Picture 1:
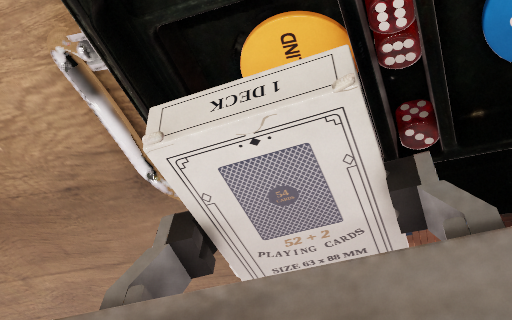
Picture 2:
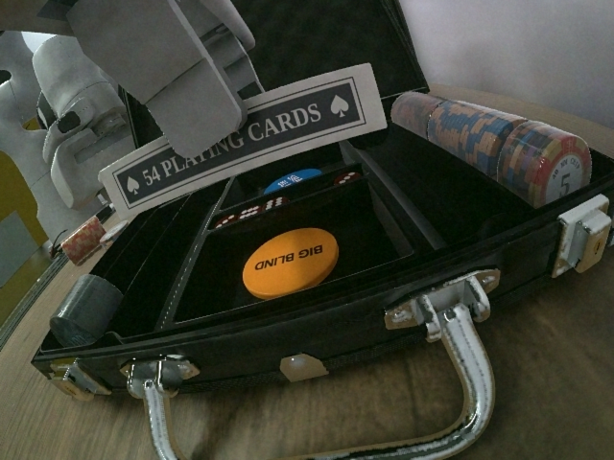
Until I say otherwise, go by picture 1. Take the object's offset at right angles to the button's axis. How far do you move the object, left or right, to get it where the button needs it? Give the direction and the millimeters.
1.4 mm right

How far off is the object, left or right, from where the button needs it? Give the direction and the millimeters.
1.4 mm left

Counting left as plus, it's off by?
1.4 mm

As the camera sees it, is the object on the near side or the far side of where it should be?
the far side

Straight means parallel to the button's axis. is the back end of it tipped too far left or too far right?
right

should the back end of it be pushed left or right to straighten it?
left
